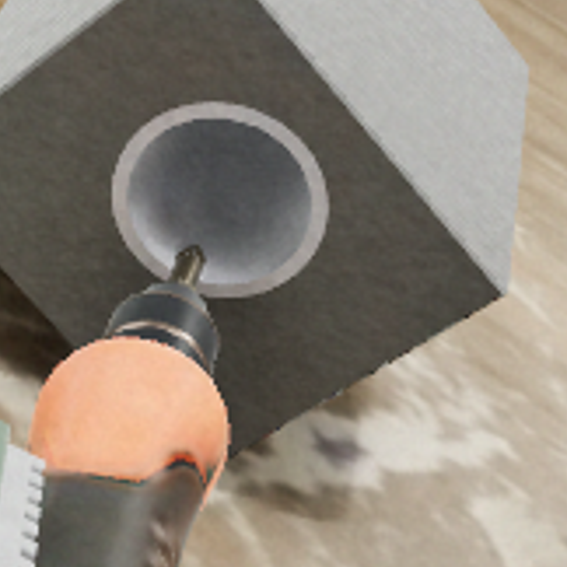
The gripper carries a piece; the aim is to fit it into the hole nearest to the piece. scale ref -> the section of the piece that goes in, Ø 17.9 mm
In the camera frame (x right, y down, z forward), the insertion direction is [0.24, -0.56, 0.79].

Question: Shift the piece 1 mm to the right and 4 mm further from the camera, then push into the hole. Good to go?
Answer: No. That move goes the wrong way. Move the piece 1 mm to the right and 4 mm nearer to the camera. Then slide it straight in.
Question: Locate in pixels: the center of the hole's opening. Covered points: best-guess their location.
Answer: (218, 203)
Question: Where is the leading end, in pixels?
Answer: (195, 246)
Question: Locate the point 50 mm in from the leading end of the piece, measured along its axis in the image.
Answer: (94, 535)
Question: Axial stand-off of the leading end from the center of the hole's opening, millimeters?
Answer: 3 mm
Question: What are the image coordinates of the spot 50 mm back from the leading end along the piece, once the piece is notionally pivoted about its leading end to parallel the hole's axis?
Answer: (97, 527)
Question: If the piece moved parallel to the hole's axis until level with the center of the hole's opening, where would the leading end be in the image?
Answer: (200, 233)
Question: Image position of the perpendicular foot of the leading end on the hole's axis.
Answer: (214, 215)
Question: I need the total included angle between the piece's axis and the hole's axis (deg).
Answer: 1°
